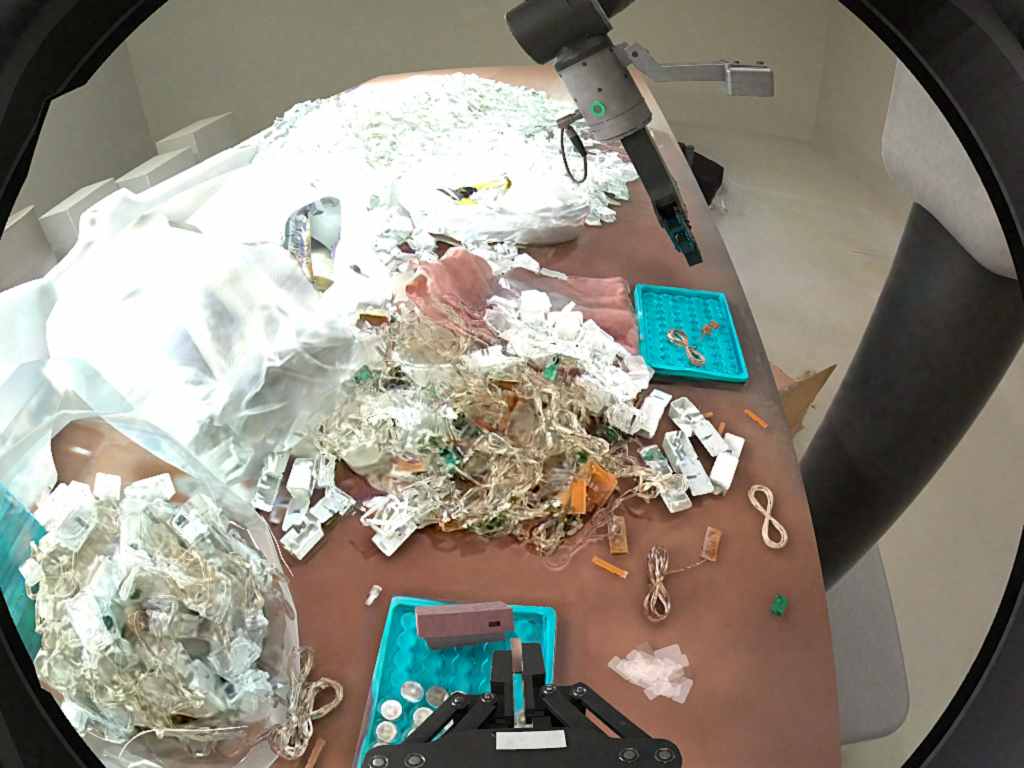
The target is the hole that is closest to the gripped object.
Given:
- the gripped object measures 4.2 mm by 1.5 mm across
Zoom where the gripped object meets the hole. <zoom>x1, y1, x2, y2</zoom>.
<zoom>470, 600, 570, 700</zoom>
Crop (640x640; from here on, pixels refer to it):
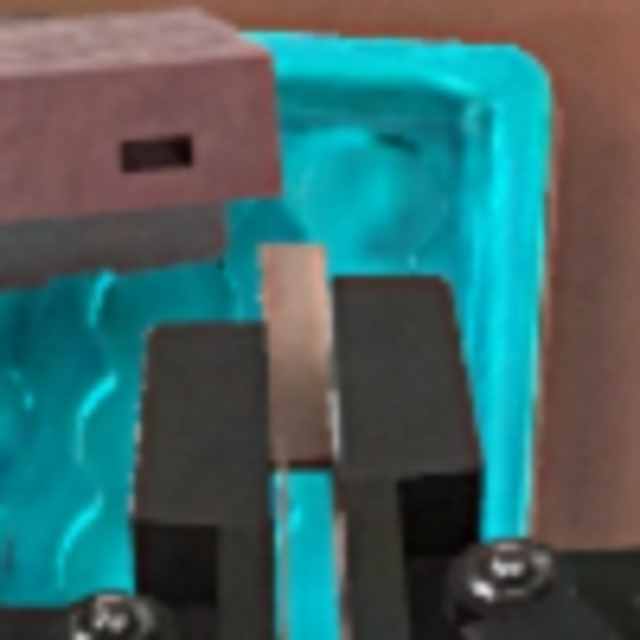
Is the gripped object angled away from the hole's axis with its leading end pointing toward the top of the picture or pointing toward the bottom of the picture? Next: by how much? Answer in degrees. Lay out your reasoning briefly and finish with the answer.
Leading end at (292, 251)
20 mm back along its center line: (300, 448)
If it were straight, that would be at (366, 312)
The difference has a component of 142.3 px toward the bottom of the picture
At about 15.58 px/mm, that's 142.3 / 15.58 = 9.1 mm
Its rear end leans asin(9.1 / 20) = 27° that way, so its leading end points toward the top of the picture
Answer: 27° up
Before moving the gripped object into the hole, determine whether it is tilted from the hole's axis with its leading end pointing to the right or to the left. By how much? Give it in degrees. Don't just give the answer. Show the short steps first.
Leading end at (292, 251)
20 mm back along its center line: (300, 448)
If it were straight, that would be at (366, 312)
The difference has a component of 55.5 px to the left
At about 16.44 px/mm, that's 55.5 / 16.44 = 3.4 mm
Its rear end leans asin(3.4 / 20) = 10° that way, so its leading end points to the right
Answer: 10° right
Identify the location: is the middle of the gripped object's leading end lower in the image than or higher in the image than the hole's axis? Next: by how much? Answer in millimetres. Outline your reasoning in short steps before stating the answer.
Leading end at (292, 251), hole at (156, 154)
Gap along the axis ≈ 4.4 mm
Pushed straight in, it lands at (278, 239)
Its miss has a component of 88.9 px toward the bottom of the picture
Scale that way ≈ 14.32 px/mm
Offset = 88.9 / 14.32 = 6.2 mm
Answer: 6.2 mm lower
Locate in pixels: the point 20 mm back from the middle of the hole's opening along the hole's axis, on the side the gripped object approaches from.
(215, 206)
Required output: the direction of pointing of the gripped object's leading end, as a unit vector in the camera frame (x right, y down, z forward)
[-0.02, -0.16, 0.99]
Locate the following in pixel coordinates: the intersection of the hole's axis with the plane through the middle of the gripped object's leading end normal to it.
(168, 165)
